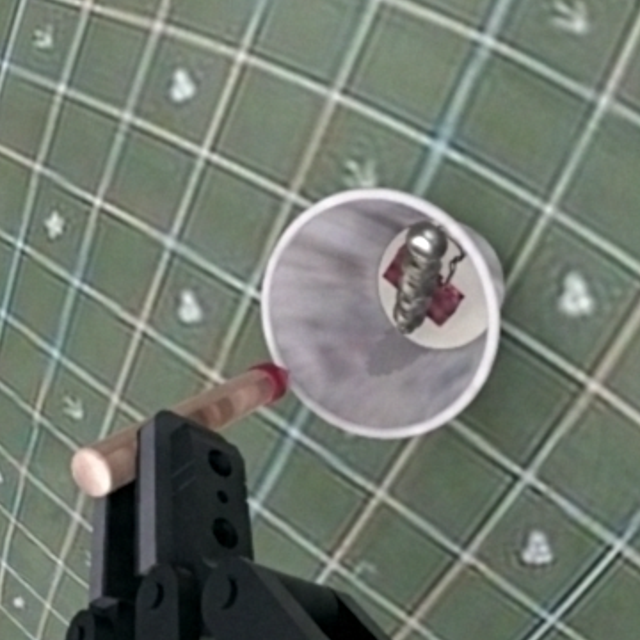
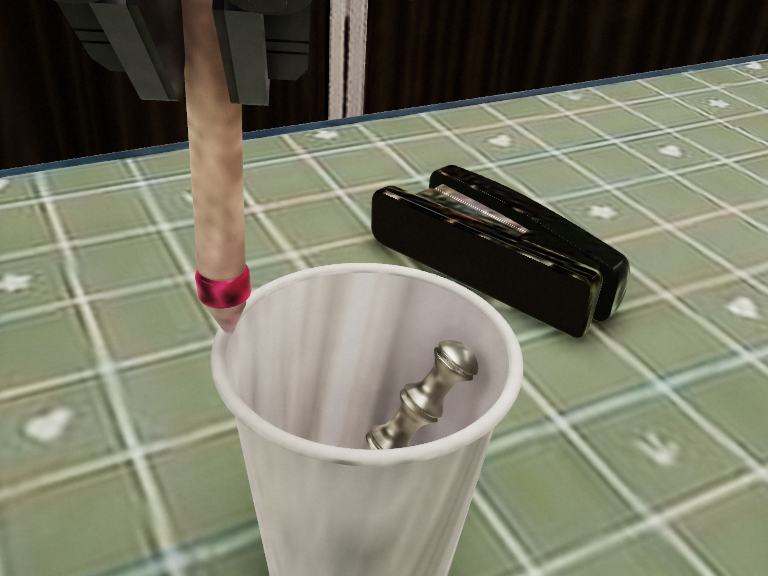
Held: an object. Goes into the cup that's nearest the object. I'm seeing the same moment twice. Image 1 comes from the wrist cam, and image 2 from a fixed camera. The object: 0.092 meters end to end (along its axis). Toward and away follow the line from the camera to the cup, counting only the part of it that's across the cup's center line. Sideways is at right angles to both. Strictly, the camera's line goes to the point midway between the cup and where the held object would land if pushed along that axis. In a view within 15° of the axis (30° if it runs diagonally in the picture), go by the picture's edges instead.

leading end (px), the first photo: (288, 371)
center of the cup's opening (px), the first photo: (372, 317)
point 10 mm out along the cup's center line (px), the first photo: (360, 322)
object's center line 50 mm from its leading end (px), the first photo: (200, 416)
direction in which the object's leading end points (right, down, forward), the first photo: [0.57, -0.29, 0.77]
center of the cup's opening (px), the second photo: (368, 343)
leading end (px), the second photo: (229, 335)
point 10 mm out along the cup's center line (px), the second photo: (370, 309)
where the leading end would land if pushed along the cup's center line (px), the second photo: (229, 338)
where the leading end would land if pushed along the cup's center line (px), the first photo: (289, 371)

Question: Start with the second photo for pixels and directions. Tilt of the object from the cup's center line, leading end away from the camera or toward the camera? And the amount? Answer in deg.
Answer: 0°

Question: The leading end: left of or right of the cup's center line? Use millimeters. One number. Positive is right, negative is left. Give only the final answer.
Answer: -33

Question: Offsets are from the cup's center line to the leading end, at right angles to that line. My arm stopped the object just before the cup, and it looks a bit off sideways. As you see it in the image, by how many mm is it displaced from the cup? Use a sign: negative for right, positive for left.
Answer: +33 mm

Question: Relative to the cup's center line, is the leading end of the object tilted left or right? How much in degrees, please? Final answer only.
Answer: left, 1°

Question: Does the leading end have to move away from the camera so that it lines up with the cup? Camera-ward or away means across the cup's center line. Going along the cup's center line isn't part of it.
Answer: no

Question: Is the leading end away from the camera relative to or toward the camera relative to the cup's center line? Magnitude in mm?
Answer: away, 3 mm

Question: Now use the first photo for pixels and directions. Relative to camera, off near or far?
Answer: Far

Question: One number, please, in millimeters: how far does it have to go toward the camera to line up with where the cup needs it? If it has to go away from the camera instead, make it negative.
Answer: +33 mm
